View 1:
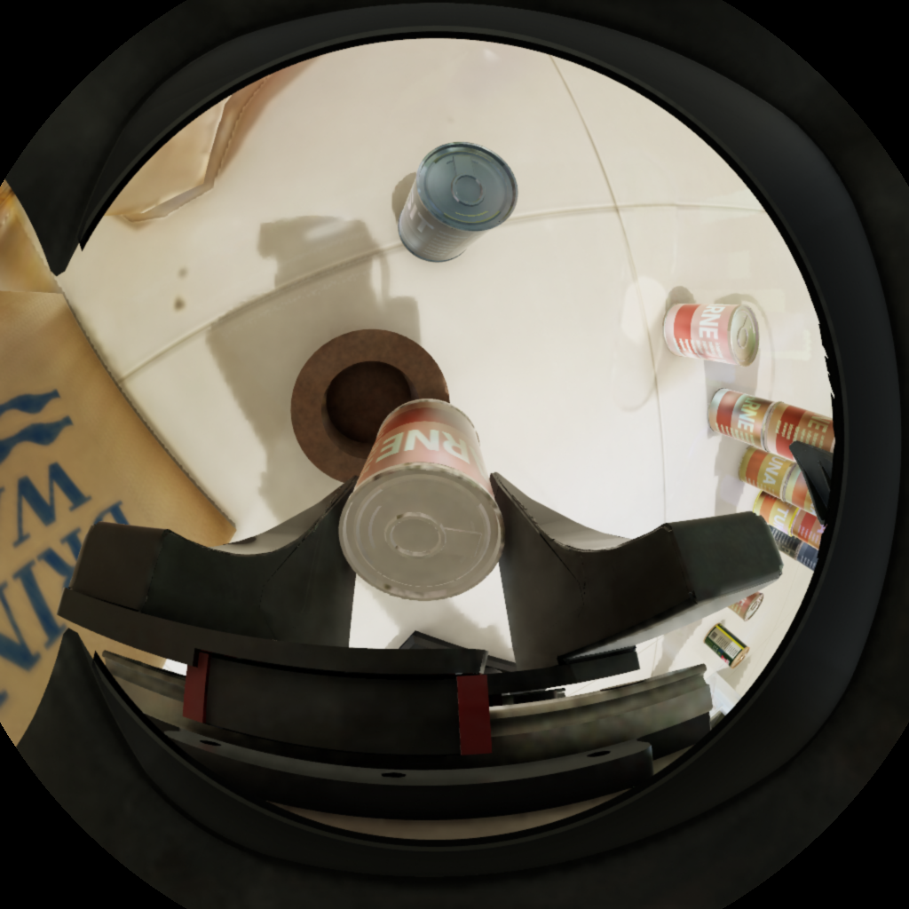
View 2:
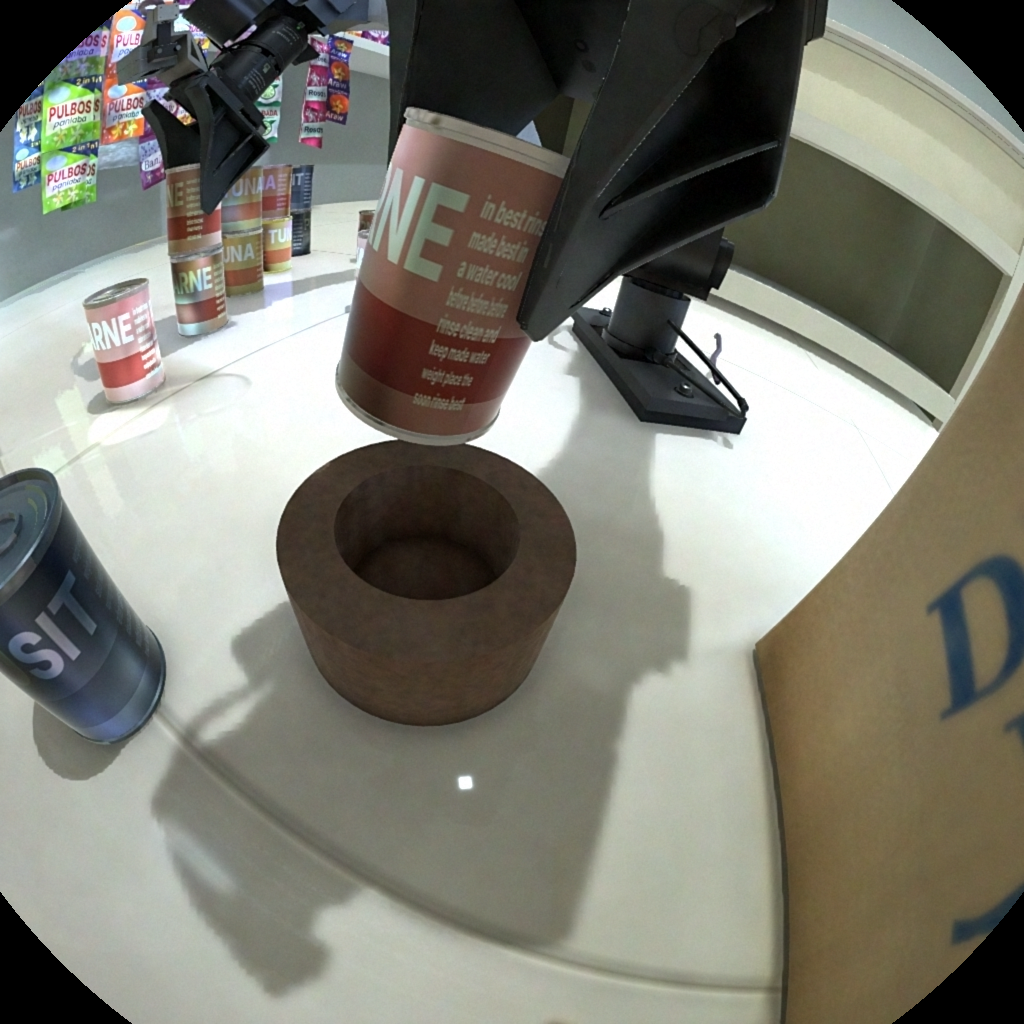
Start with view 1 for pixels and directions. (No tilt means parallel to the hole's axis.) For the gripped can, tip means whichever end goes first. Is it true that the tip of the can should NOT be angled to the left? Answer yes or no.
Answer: no
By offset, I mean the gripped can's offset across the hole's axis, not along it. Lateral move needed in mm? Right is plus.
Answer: -26.8 mm
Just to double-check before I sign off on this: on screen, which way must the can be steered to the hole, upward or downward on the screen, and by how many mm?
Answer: Upward, 16.1 mm
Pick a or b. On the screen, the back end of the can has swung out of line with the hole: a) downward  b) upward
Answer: a
